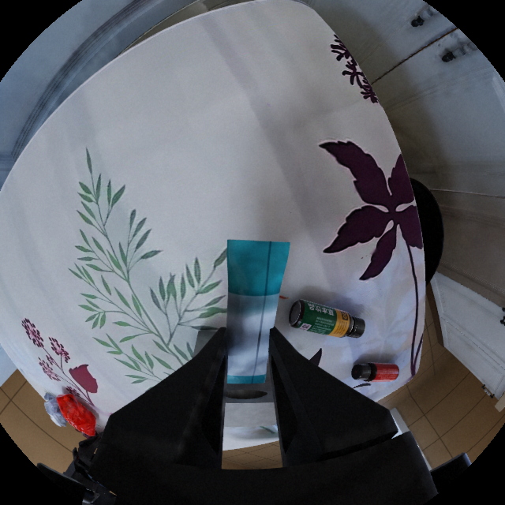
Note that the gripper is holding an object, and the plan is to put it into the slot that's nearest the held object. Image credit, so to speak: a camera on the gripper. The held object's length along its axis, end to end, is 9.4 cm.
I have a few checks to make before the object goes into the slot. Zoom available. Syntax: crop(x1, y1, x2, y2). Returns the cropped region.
crop(140, 240, 360, 460)
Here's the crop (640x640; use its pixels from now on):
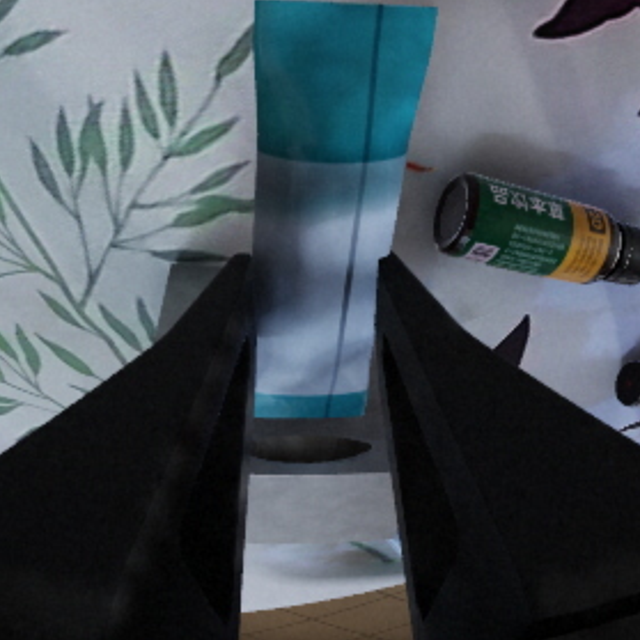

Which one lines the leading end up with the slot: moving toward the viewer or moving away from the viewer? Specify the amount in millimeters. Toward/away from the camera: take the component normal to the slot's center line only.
Toward, 2.9 mm

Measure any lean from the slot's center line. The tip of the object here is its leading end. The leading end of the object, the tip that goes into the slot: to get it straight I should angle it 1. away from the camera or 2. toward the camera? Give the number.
2

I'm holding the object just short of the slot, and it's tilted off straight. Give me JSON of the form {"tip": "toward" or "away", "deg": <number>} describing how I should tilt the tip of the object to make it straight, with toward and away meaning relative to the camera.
{"tip": "toward", "deg": 4.9}

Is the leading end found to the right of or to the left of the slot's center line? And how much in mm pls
Left, 0.5 mm

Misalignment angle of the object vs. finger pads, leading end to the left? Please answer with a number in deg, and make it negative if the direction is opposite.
5.4
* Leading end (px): (305, 416)
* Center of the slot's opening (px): (304, 448)
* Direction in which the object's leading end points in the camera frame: [-0.08, 0.93, 0.35]
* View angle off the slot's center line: 35.9°
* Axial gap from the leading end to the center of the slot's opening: 8.7 mm
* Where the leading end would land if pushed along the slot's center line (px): (303, 438)
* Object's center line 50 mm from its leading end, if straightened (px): (323, 237)
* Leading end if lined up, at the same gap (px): (306, 426)
